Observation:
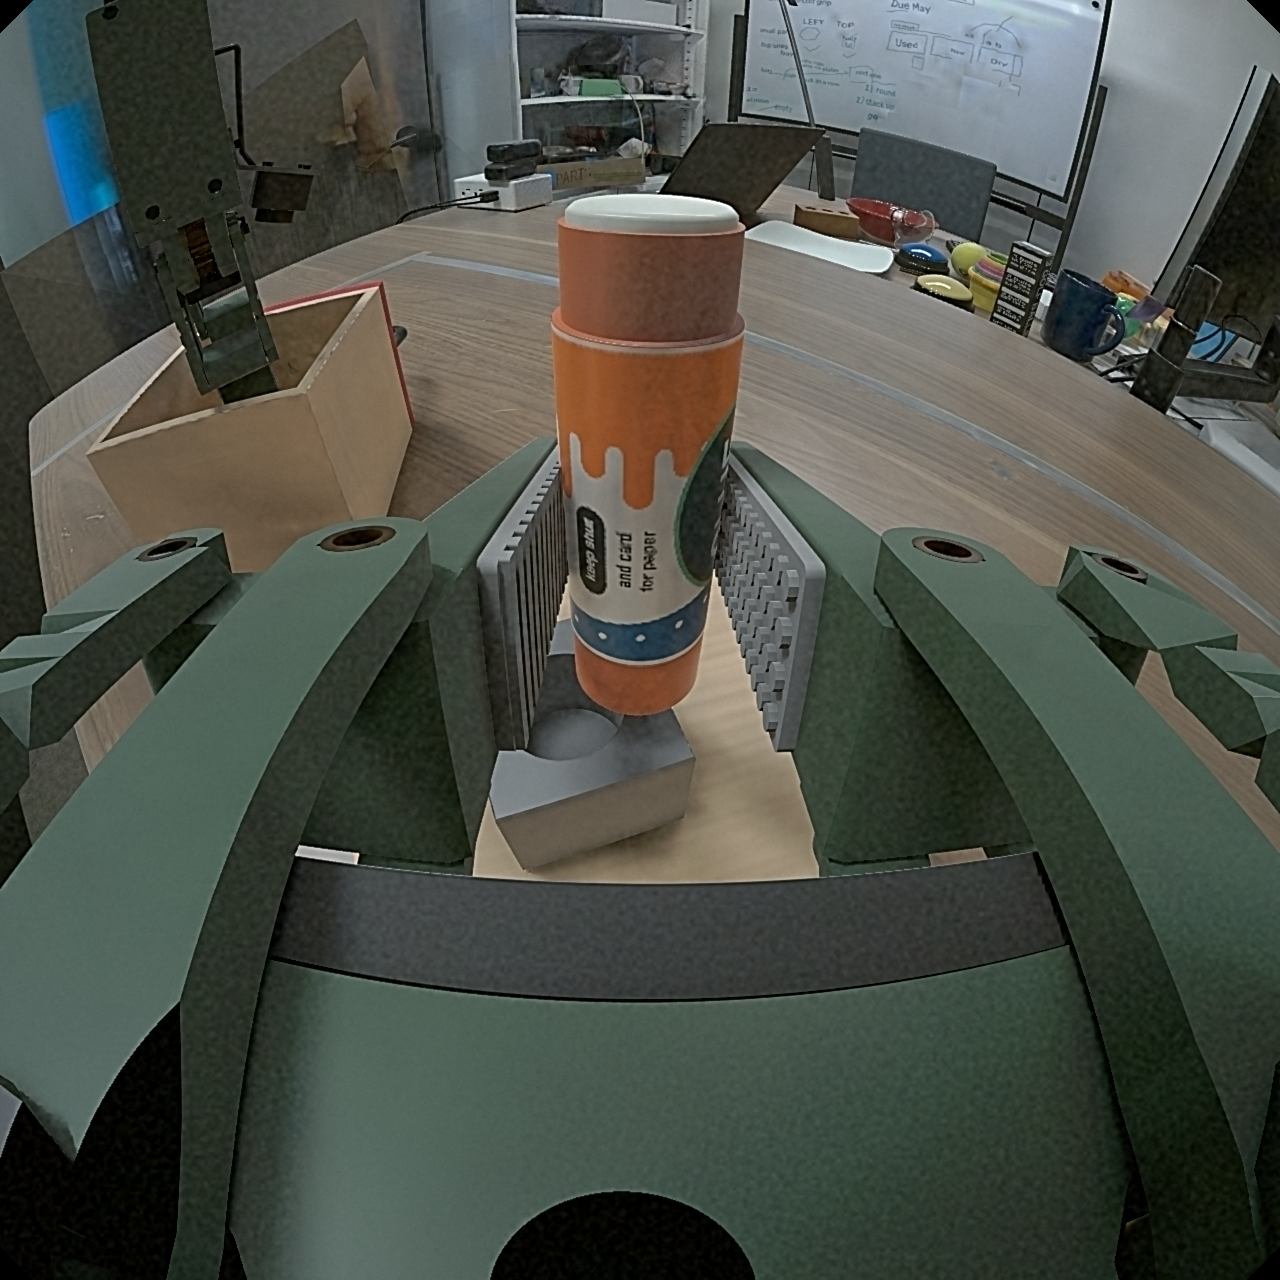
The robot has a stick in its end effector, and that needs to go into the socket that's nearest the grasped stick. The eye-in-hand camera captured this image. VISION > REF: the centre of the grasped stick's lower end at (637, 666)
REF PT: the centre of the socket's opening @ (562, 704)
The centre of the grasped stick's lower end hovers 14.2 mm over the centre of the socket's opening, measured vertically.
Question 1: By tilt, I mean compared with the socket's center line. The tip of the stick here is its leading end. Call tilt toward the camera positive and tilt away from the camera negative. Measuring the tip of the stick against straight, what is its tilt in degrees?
+4°

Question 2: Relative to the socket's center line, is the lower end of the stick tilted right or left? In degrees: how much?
Left, 1 deg
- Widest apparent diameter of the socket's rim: 125 px
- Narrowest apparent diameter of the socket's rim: 106 px
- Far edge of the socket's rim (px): (560, 653)
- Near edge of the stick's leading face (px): (643, 715)
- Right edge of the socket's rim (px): (625, 699)
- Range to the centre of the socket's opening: 14.8 cm
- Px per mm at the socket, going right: 4.1
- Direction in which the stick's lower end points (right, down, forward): [-0.02, 0.66, 0.75]
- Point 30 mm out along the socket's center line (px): (548, 626)
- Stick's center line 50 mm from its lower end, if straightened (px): (639, 486)
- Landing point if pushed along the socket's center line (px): (636, 699)
